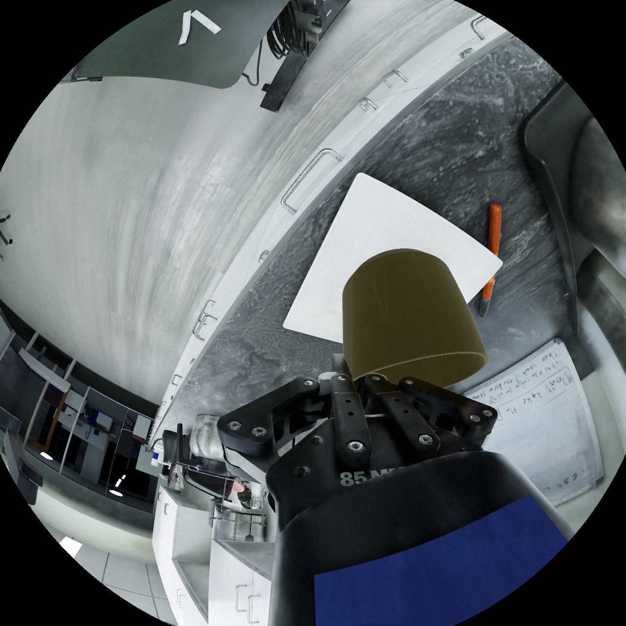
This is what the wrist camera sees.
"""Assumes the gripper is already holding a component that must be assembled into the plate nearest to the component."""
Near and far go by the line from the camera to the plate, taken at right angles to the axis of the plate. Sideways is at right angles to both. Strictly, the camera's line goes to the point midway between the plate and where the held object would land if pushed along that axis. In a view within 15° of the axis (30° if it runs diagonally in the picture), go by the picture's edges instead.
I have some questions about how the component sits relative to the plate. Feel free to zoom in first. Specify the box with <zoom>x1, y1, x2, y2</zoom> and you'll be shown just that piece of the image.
<zoom>140, 40, 530, 430</zoom>
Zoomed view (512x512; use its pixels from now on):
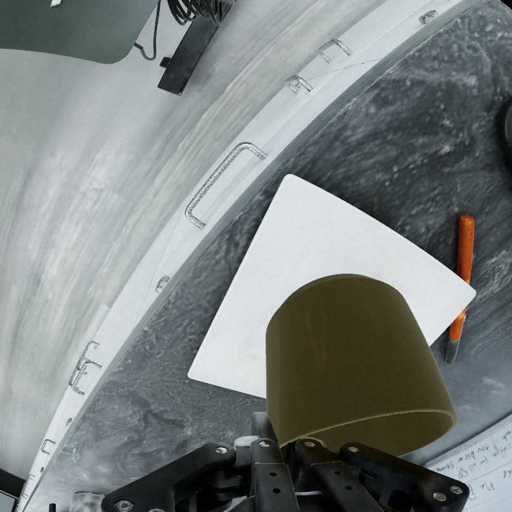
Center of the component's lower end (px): [334, 315]
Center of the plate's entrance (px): [338, 332]
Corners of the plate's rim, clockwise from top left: [299, 178], [472, 295], [351, 414], [196, 370]
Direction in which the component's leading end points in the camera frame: [-0.01, -0.84, 0.53]
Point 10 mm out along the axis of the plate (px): [341, 341]
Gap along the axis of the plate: 11.2 mm
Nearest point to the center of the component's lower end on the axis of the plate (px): [342, 342]
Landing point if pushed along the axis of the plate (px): [331, 306]
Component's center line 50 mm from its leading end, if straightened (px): [353, 370]
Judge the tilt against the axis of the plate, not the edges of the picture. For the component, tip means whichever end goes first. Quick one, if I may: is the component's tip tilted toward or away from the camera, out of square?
Toward
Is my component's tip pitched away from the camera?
No.
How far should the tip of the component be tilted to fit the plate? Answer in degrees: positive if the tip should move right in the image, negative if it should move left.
-4°
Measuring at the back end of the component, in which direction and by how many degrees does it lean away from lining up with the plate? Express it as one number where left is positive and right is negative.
+4°
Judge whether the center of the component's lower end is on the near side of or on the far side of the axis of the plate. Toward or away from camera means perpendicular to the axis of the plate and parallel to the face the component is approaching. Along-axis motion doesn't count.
Near side
